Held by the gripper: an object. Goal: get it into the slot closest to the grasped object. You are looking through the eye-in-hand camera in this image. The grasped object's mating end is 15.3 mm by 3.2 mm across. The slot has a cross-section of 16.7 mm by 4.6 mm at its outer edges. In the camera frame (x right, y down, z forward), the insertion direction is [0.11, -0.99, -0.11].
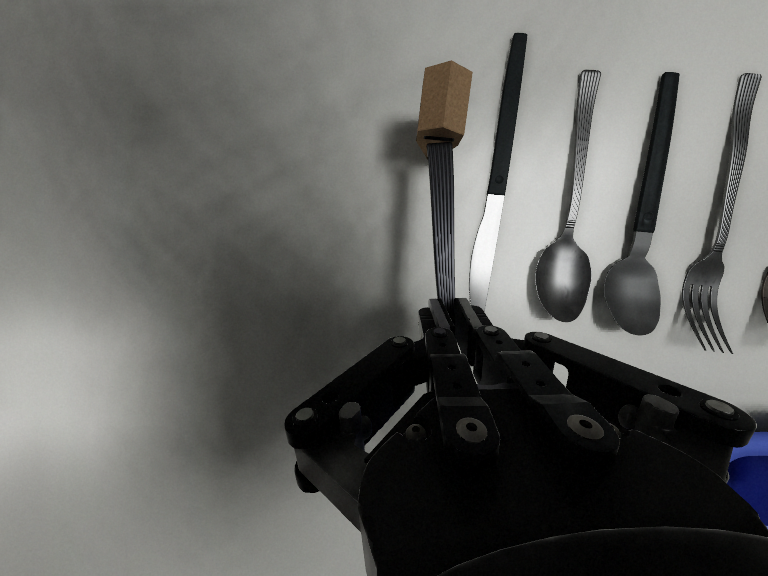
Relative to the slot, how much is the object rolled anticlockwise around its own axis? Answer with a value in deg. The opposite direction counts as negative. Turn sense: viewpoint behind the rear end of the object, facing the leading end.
1
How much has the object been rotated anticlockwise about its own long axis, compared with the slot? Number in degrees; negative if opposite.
1
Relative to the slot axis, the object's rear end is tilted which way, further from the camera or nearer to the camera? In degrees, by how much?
Nearer, 9°
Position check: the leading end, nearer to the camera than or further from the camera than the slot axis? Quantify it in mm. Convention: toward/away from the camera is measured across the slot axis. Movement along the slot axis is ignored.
0 mm
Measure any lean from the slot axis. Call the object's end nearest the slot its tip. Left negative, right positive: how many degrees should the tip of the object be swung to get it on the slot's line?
9°
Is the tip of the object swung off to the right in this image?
No.
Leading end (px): (439, 142)
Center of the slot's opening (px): (438, 138)
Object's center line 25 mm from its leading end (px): (440, 183)
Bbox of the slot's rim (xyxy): [424, 136, 453, 141]
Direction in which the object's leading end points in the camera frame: [-0.03, -1.00, 0.06]
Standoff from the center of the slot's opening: 2 mm
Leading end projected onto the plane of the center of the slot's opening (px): (439, 138)
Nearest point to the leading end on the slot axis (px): (438, 142)
